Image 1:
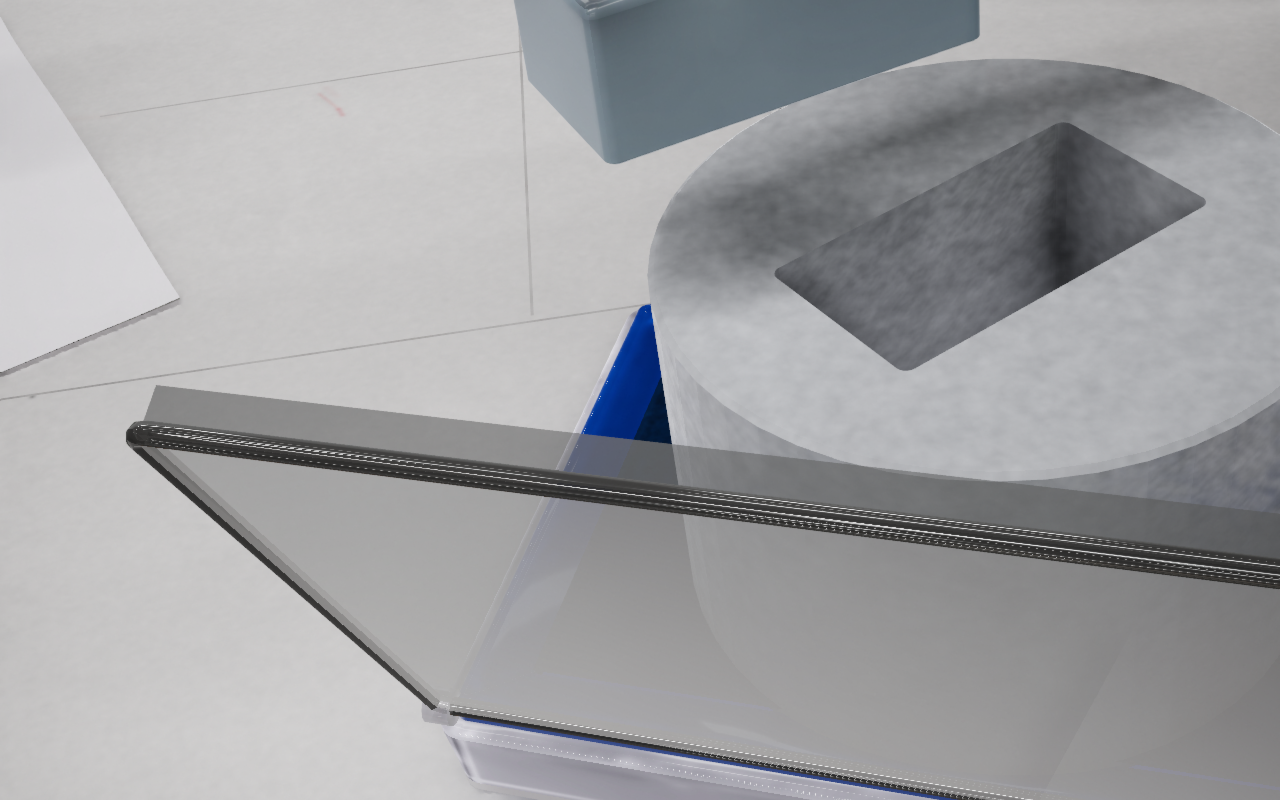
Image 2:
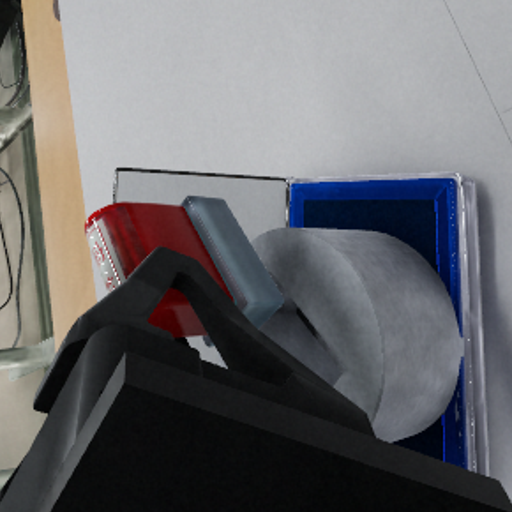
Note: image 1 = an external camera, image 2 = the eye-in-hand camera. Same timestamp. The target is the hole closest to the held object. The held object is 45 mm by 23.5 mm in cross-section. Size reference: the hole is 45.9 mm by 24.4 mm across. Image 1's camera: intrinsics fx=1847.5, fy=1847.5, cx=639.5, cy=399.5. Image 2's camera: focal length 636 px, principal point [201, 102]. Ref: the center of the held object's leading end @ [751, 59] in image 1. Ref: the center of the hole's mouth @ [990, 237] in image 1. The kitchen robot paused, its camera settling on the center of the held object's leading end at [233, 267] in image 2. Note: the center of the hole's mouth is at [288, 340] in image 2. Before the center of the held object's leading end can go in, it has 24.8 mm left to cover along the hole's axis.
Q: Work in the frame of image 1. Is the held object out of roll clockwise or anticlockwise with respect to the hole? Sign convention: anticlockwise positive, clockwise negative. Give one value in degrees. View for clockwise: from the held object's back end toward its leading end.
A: -8

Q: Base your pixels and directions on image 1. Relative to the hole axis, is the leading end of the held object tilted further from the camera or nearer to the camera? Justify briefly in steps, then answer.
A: If it were straight, the held object would be seen about 59° from end-on
It's seen about 62° from end-on
Its back end leans 62 - 59 = 3° further from the camera, so its leading end points nearer to the camera
=> nearer

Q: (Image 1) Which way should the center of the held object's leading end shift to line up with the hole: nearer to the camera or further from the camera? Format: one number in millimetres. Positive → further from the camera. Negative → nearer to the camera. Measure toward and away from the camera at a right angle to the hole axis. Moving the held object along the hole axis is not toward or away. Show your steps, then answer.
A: Image 1: leading end at [751, 59], hole at [990, 237]
Image 2: leading end at [233, 267], hole at [288, 340]
Let g be the gap along the axis, d the offset away from image 1's camera, and s the offset to the right in image 1
s ≈ -25.7 mm
In image 1 it looks 20.0 mm out along the axis: 0.8 g + 0.59 d + 0.04 s = 20.0
In image 2 it looks 15.1 mm out along the axis: 0.67 g - 0.74 d = 15.1
Solving: g = 24.8 mm, d = 2.0 mm
=> -2.0

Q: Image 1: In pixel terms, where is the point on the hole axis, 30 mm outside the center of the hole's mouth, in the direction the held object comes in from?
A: [989, 8]

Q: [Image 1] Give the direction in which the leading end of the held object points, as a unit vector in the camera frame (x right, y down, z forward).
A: [0.12, 0.78, 0.61]

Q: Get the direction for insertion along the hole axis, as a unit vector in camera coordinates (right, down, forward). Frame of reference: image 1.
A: [0.12, 0.75, 0.65]

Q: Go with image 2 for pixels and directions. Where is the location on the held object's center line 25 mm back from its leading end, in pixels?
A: [179, 267]

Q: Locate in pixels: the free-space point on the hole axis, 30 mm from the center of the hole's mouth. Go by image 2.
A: [228, 347]

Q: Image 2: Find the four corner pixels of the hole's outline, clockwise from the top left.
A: [269, 269], [346, 368], [309, 418], [240, 316]

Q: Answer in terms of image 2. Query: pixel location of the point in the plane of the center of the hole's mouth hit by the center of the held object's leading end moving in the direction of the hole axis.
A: [281, 266]

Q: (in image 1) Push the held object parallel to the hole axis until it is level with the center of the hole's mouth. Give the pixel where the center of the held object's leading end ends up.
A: [769, 240]
